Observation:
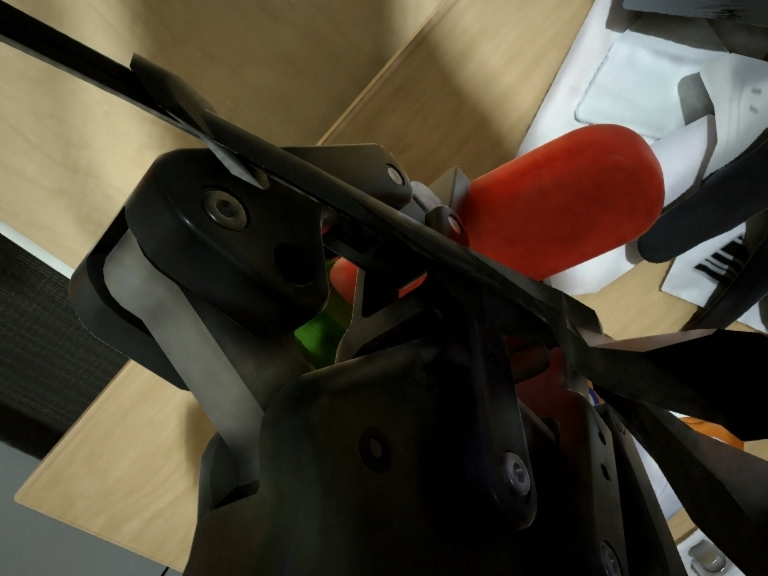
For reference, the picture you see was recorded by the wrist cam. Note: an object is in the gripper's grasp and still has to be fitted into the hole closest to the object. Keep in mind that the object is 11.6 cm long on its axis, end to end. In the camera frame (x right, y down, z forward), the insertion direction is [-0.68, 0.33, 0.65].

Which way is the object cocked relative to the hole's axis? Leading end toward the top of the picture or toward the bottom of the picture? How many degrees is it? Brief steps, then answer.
Leading end at [366, 297]
50 mm back along its center line: [454, 256]
If it were straight, that would be at [458, 252]
The difference has a component of 2.1 px toward the bottom of the picture
At about 2.8 px/mm, that's 2.1 / 2.8 = 0.8 mm
Its tail end leans asin(0.8 / 50) = 1° that way, so its leading end points toward the top of the picture
So: up, 1°
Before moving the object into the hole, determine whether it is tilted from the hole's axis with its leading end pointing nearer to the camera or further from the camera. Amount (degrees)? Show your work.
If it were straight, the object would be seen about 47° from end-on
It's seen about 43° from end-on
Its tail end leans 47 - 43 = 4° nearer to the camera, so its leading end points further from the camera
So: further, 4°
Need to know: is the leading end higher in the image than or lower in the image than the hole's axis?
higher
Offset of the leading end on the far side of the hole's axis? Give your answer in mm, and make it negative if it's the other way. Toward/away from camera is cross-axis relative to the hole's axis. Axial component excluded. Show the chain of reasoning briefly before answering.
Leading end at [366, 297], hole at [333, 350]
Gap along the axis ≈ 1.6 mm
Pushed straight in, it lands at [364, 298]
Its miss has a component of 48.5 px further from the camera
Scale that way ≈ 1.77 px/mm
Offset = 48.5 / 1.77 = 27.4 mm
So: 27.4
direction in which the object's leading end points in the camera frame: [-0.65, 0.30, 0.70]
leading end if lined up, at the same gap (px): [336, 349]
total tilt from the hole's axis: 4°
